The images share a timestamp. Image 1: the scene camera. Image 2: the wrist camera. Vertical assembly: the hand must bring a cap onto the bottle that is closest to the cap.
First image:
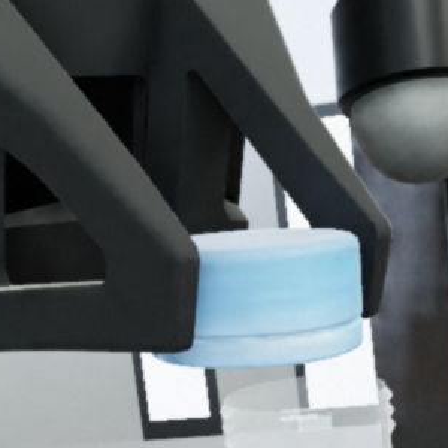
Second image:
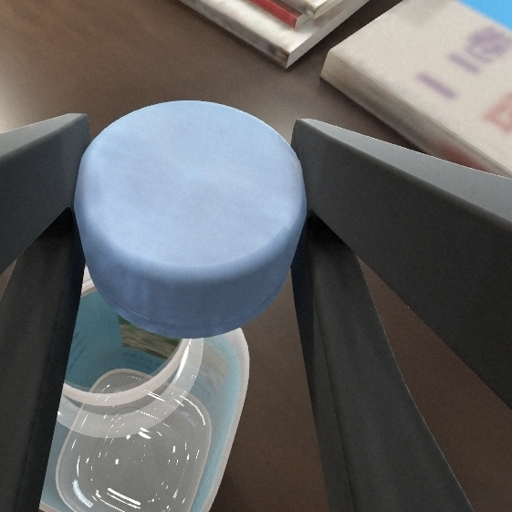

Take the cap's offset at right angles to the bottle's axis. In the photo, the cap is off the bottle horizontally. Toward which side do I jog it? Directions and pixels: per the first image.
The right side

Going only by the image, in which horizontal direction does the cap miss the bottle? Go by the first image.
Leftward

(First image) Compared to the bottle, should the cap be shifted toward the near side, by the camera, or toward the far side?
Toward the far side, 12.0 mm.

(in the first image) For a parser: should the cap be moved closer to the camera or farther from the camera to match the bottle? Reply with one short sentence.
It should be moved farther from the camera.

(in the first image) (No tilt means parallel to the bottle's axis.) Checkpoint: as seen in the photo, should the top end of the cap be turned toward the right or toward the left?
left

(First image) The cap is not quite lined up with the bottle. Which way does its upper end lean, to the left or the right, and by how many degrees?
To the right, 4°

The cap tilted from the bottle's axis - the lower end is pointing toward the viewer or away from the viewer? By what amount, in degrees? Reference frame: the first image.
away, 3°

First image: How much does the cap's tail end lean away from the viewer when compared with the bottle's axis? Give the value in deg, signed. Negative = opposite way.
-3
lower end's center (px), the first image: (256, 346)
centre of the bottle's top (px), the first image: (304, 395)
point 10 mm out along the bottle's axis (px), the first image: (297, 332)
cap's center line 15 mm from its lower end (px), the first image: (250, 243)
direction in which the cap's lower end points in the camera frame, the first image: [0.07, 0.98, 0.20]
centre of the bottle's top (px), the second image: (109, 305)
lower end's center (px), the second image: (188, 241)
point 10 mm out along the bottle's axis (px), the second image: (104, 278)
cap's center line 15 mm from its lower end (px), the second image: (190, 177)
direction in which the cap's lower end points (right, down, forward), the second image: [-0.02, 0.66, 0.75]
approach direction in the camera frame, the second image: [-0.04, 0.61, 0.79]
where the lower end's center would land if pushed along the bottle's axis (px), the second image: (185, 270)
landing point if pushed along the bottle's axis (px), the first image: (265, 416)
